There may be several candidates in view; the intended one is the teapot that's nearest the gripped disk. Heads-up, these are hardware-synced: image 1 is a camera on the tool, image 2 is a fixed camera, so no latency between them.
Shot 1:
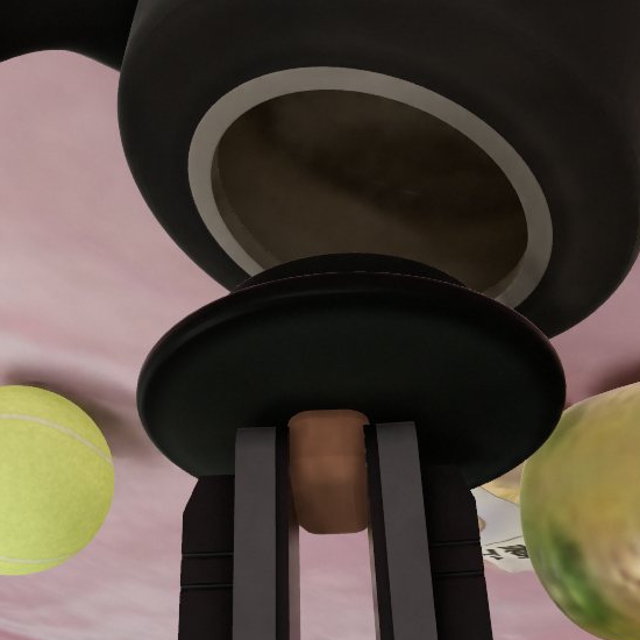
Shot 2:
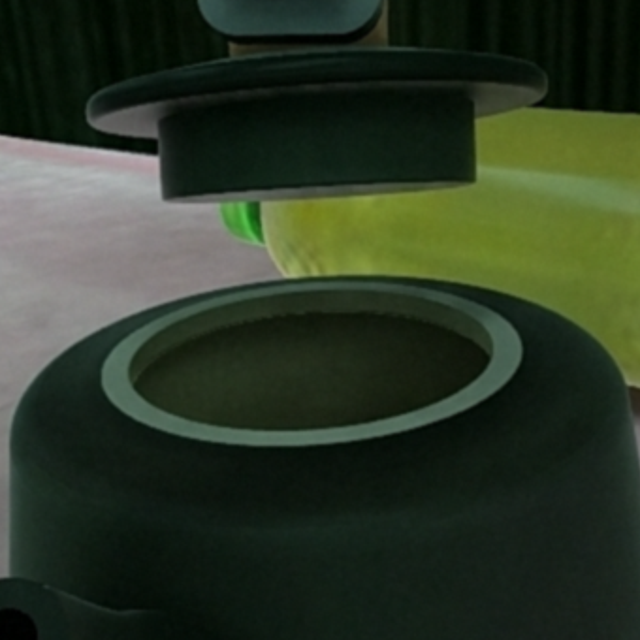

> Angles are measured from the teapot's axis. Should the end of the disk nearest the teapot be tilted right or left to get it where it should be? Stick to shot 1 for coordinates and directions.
right
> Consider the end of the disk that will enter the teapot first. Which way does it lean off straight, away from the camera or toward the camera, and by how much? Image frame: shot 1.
Away from the camera, 3.5°
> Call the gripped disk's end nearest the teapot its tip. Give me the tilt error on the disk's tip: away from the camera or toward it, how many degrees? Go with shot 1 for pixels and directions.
Away from the camera, 3.5°
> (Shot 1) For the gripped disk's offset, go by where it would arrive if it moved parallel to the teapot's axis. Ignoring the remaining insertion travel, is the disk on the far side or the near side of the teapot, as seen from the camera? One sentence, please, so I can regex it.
It is on the far side.
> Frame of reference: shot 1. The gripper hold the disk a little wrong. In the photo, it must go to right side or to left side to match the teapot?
Left side
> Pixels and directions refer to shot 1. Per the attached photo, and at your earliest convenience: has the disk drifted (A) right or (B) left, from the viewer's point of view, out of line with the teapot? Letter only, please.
A
